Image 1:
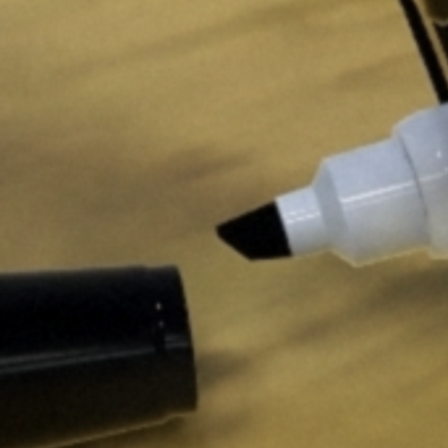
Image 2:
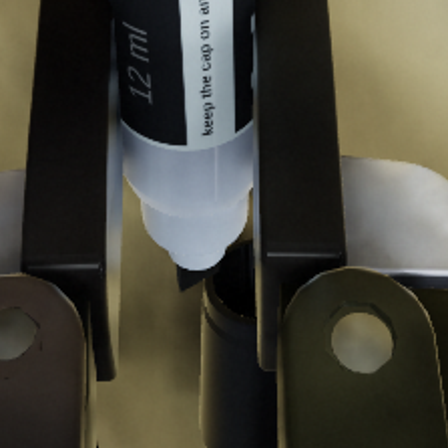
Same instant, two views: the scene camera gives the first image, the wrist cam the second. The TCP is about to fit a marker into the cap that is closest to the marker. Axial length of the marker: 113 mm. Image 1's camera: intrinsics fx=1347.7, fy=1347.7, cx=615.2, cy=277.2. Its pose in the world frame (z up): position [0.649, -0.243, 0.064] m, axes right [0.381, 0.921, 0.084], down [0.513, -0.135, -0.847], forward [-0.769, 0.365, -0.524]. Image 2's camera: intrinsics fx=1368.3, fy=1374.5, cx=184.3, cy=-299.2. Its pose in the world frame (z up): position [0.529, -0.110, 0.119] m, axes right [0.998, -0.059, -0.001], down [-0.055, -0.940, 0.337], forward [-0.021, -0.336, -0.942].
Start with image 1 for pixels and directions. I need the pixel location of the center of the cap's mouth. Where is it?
[187, 338]
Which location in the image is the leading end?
[219, 241]
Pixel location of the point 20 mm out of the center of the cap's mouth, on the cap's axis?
[383, 309]
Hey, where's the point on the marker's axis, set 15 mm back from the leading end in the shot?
[358, 201]
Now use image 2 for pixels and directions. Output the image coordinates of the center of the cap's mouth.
[265, 279]
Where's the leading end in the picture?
[191, 284]
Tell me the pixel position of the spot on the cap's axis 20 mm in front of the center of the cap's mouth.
[260, 143]
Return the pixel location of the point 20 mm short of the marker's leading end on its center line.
[184, 168]
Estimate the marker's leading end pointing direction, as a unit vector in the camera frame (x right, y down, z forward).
[0.04, 0.86, 0.51]
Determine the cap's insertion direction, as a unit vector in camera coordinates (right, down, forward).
[0.05, 0.94, 0.34]
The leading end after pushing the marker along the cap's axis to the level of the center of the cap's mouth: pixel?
[193, 316]
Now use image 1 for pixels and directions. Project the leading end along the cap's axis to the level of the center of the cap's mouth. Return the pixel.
[171, 246]
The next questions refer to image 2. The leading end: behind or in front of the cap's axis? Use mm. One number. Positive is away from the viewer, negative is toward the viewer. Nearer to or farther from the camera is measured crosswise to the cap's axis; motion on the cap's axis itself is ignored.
-5
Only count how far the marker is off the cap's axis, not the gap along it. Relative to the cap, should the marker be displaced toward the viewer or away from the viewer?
Away from the viewer
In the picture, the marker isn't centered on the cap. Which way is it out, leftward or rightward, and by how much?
Leftward, 9 mm
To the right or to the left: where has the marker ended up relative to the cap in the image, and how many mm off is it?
To the left, 9 mm
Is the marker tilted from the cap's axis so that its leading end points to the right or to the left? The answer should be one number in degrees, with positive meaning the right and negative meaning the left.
-1
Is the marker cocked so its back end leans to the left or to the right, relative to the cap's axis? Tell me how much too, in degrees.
1° right
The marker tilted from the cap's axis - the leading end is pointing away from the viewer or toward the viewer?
away
